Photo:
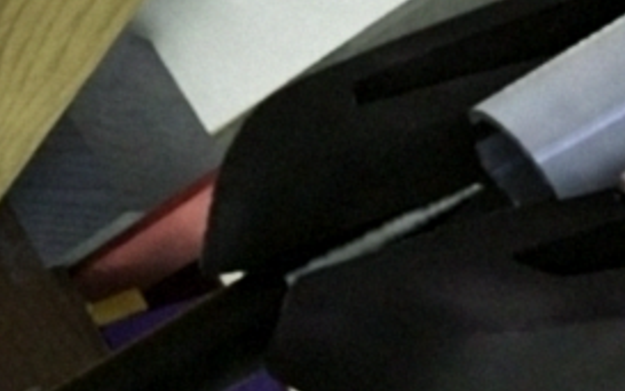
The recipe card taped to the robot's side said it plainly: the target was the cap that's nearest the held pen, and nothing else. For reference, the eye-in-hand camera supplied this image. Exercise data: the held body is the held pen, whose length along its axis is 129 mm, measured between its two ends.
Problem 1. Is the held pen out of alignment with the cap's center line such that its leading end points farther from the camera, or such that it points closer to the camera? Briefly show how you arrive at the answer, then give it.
If it were straight, the held pen would be seen about 76° from end-on
It's seen about 91° from end-on
Its back end leans 91 - 76 = 15° farther from the camera, so its leading end points closer to the camera
So: closer
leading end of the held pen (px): (483, 185)
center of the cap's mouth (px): (511, 168)
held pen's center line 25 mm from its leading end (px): (166, 373)
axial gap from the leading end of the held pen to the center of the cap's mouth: 2.1 mm
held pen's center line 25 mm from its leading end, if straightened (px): (142, 383)
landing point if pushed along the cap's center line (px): (515, 167)
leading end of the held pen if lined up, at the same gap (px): (480, 186)
